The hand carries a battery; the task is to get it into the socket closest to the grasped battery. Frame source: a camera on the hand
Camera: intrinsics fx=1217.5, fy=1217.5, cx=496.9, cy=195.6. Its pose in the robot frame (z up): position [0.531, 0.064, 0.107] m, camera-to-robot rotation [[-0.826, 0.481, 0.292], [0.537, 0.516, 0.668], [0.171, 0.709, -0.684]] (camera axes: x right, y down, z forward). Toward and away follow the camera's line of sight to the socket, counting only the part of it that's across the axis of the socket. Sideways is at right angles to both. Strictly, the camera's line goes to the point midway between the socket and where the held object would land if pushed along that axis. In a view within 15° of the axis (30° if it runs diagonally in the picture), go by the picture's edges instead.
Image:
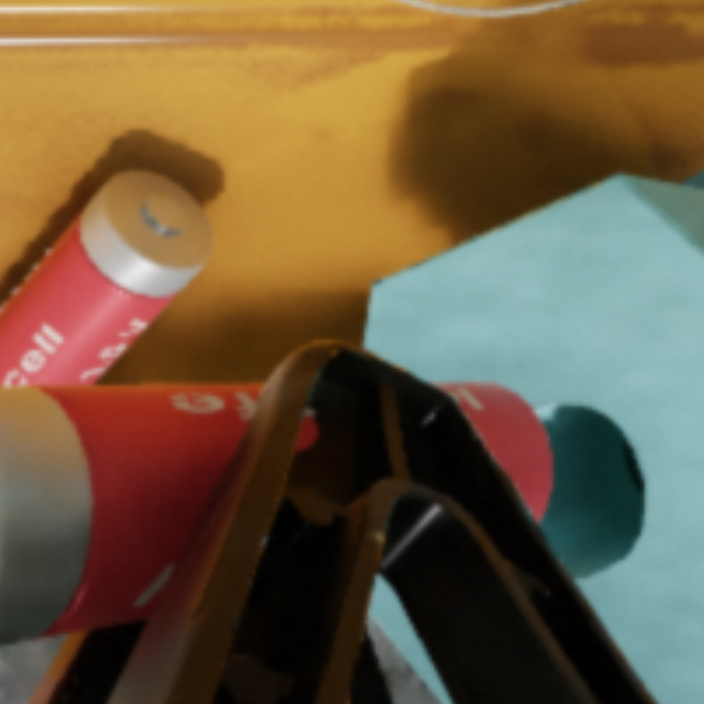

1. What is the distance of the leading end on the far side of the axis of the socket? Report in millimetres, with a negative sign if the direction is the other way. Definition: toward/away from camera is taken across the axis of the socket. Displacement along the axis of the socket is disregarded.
0.0
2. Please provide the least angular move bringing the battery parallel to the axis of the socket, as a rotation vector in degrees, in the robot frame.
[-6, -3, -4]
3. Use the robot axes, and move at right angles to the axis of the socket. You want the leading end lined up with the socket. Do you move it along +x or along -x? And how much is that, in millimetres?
+x, 0.6 mm
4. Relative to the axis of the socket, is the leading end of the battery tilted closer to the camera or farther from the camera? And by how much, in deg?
closer, 5.8 degrees
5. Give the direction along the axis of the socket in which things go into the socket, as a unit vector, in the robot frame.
[-0.13, 0.88, -0.46]
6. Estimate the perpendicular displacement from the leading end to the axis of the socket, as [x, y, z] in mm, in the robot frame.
[0.6, 1.9, 3.4]
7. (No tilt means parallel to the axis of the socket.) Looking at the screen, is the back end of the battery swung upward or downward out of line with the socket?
upward
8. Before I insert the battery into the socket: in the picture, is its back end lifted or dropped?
Lifted
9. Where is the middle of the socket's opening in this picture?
(566, 489)
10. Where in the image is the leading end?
(491, 465)
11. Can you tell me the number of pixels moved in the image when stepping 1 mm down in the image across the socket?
10.9
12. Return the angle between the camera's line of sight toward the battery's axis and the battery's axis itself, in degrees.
37.6 degrees
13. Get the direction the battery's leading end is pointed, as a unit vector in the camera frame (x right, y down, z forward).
[0.60, 0.12, 0.79]
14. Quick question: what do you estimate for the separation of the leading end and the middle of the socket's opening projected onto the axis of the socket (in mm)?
12.0 mm
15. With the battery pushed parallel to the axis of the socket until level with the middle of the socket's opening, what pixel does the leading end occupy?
(555, 449)
